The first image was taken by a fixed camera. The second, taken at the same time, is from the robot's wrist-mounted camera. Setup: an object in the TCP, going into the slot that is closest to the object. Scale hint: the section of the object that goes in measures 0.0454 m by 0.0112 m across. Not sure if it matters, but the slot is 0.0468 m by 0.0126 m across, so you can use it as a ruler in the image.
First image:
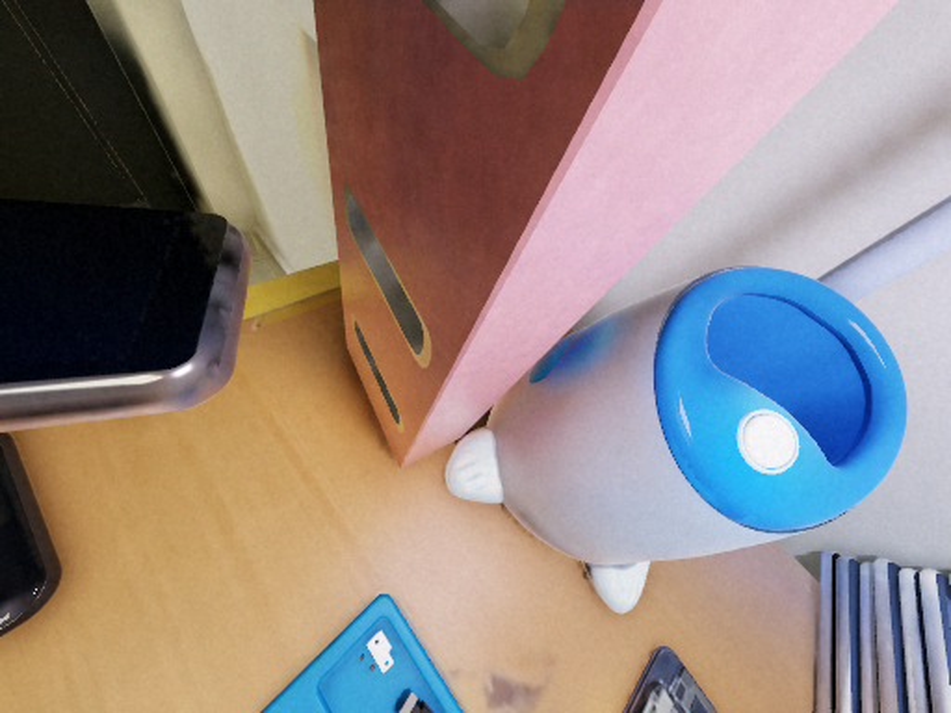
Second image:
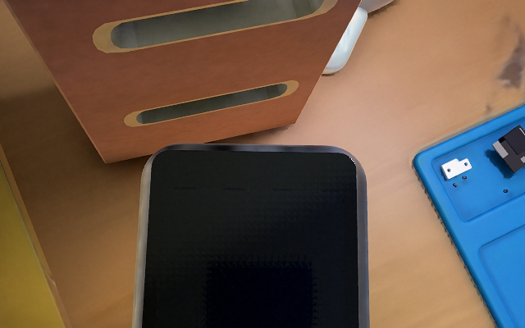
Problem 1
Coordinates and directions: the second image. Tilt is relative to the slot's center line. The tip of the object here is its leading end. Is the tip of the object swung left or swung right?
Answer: It's swung right.
